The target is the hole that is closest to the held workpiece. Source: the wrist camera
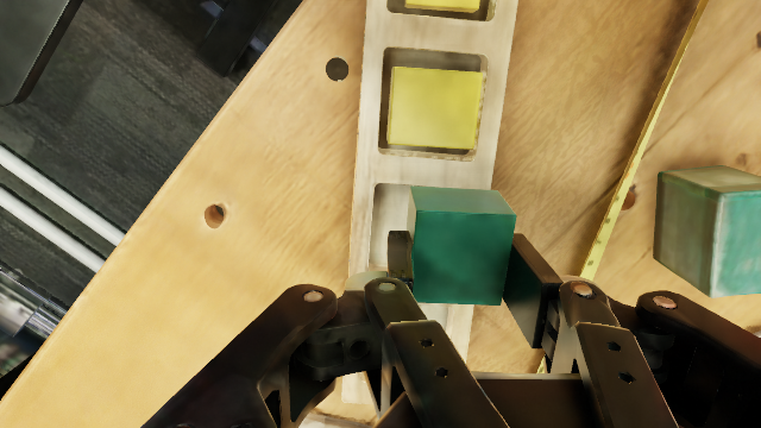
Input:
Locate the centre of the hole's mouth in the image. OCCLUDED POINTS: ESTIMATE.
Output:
(417, 233)
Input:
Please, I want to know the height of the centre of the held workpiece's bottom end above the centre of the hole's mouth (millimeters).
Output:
14.3
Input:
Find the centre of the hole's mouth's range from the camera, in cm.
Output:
19.5 cm
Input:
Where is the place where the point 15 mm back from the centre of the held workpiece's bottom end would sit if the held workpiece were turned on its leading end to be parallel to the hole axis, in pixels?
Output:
(455, 244)
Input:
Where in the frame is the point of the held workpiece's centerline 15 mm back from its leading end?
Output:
(456, 248)
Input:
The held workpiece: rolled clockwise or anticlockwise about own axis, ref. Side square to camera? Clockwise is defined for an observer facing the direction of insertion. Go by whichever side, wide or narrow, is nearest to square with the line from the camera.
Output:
Clockwise
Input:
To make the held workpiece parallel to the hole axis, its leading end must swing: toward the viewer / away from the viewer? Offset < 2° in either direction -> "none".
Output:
Away
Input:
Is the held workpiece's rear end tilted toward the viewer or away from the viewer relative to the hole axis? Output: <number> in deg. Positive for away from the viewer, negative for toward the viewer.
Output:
6.6
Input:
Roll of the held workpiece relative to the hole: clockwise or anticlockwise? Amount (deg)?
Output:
1.4° anticlockwise
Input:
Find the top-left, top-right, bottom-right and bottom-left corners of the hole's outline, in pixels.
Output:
(374, 182), (471, 190), (458, 282), (366, 275)
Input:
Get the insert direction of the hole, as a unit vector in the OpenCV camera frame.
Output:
[0.00, -0.28, 0.96]
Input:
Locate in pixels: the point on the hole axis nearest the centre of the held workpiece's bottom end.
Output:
(420, 246)
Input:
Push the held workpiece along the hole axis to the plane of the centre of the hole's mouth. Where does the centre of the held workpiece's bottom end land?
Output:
(444, 219)
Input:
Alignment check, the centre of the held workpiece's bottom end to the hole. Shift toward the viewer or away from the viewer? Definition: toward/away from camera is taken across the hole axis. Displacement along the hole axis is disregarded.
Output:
Away
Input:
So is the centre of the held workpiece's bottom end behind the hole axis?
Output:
No
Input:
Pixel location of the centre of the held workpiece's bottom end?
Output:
(449, 230)
